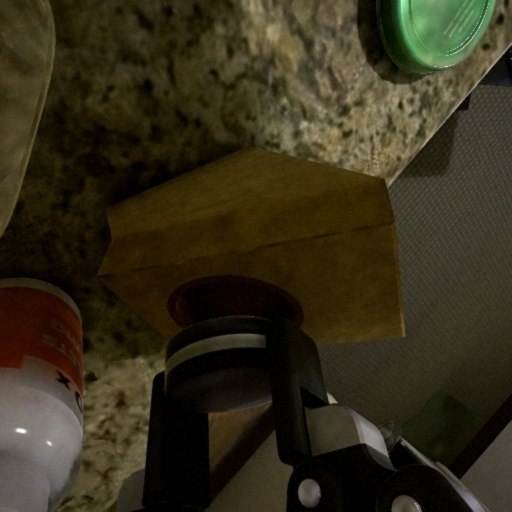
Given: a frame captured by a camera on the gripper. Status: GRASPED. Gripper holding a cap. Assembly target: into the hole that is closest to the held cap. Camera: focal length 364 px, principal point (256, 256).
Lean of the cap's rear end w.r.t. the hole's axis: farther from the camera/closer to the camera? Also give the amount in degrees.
Closer, 1.7 degrees

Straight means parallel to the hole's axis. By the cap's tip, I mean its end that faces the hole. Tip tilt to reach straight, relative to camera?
1.7° toward the camera.

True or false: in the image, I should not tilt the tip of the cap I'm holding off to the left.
True

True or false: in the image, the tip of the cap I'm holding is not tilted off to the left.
False

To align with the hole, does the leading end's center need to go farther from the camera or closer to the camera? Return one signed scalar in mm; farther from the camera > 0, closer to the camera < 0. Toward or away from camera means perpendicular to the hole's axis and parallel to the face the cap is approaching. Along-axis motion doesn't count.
+1.9

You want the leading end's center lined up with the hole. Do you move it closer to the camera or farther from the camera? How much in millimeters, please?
Farther, 1.9 mm

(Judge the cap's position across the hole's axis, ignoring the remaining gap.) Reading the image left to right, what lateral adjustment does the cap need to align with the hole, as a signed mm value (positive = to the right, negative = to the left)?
+1.2 mm
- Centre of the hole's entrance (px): (235, 315)
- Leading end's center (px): (228, 346)
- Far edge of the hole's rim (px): (232, 342)
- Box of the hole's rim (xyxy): [175, 281, 295, 342]
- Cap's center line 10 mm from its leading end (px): (231, 376)
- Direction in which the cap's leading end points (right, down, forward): [-0.14, -0.76, 0.63]
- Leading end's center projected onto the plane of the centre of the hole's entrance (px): (232, 312)
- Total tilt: 11.8 degrees
